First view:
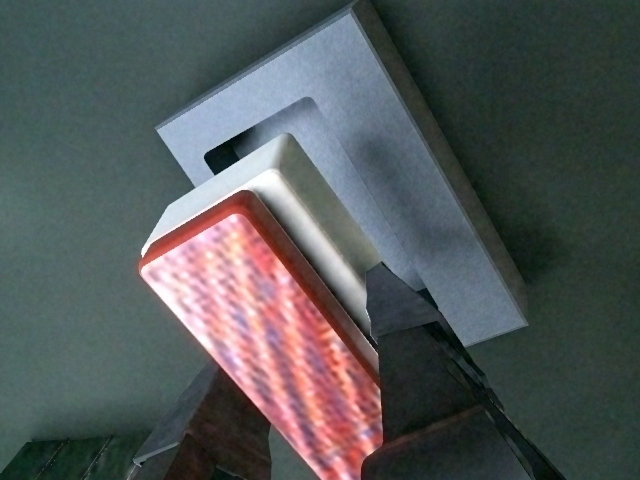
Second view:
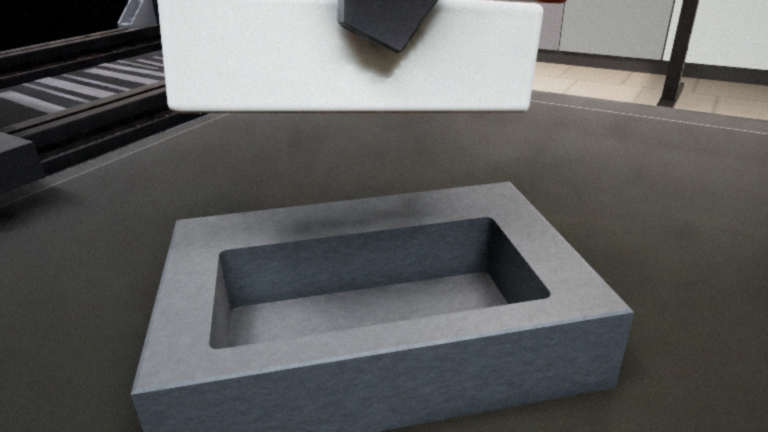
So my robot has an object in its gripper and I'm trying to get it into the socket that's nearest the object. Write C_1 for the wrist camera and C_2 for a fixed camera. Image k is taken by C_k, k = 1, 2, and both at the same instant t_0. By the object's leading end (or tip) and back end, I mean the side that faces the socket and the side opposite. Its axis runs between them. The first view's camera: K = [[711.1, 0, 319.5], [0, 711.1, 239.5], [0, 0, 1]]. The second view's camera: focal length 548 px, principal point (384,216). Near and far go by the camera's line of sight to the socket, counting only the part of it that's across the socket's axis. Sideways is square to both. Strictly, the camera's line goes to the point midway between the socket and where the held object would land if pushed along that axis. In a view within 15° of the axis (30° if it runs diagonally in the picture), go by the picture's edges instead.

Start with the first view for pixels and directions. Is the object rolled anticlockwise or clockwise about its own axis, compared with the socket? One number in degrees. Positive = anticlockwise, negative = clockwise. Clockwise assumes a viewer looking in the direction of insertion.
2.2

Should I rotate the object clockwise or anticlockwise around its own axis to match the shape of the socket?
Clockwise

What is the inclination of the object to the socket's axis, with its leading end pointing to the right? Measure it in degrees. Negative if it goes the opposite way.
-8.0

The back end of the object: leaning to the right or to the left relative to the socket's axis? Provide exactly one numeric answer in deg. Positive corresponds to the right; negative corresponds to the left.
8.0

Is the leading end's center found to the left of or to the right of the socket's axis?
Right

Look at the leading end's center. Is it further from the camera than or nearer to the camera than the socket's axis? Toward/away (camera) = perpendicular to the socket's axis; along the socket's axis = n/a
Nearer

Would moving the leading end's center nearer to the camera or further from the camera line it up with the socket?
Further
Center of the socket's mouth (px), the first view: (322,234)
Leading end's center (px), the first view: (317,285)
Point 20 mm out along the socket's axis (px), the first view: (306,269)
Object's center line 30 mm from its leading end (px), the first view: (303,370)
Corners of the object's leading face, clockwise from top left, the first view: (164,205), (289,126), (457,358), (339,412)
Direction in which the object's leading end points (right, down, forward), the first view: [0.08, -0.49, 0.87]
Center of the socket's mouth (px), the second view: (373,272)
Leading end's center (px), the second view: (347,98)
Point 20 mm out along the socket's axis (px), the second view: (370,196)
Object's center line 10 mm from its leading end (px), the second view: (349,50)
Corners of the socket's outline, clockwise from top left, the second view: (219,250), (491,216), (554,297), (208,350)
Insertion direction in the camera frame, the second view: [0.03, 0.87, 0.49]
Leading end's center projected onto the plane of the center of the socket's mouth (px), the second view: (357,250)
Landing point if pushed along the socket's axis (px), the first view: (348,213)

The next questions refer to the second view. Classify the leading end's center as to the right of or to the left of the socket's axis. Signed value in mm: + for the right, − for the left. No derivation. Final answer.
-4

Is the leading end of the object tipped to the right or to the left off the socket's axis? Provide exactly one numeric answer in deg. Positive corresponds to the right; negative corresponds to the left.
-4.8
